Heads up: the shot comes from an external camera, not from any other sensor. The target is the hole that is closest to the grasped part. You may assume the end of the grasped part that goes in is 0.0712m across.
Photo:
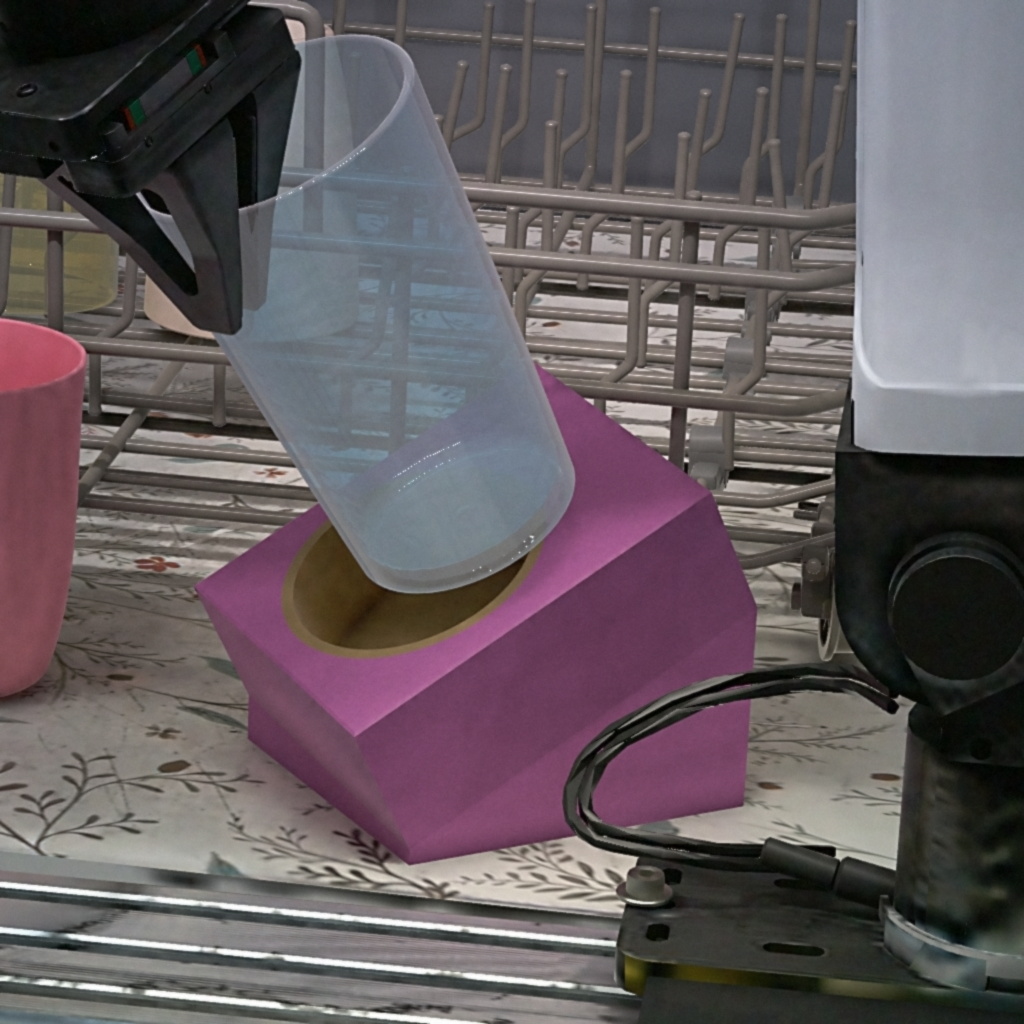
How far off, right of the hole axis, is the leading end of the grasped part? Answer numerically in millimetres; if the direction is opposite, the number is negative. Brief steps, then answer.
Leading end at (468, 518), hole at (412, 560)
Gap along the axis ≈ 9.3 mm
Pushed straight in, it lands at (479, 542)
Its miss has a component of 67.9 px right
Scale that way ≈ 3.5 px/mm
Offset = 67.9 / 3.5 = 19.4 mm
=> +19.4
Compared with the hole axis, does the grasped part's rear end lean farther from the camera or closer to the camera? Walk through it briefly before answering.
If it were straight, the grasped part would be seen about 54° from end-on
It's seen about 58° from end-on
Its rear end leans 58 - 54 = 4° farther from the camera, so its leading end points closer to the camera
=> farther
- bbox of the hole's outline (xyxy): [292, 475, 533, 648]
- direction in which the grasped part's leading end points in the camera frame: [0.38, 0.76, 0.53]
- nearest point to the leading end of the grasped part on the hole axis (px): (401, 536)
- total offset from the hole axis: 20.1 mm
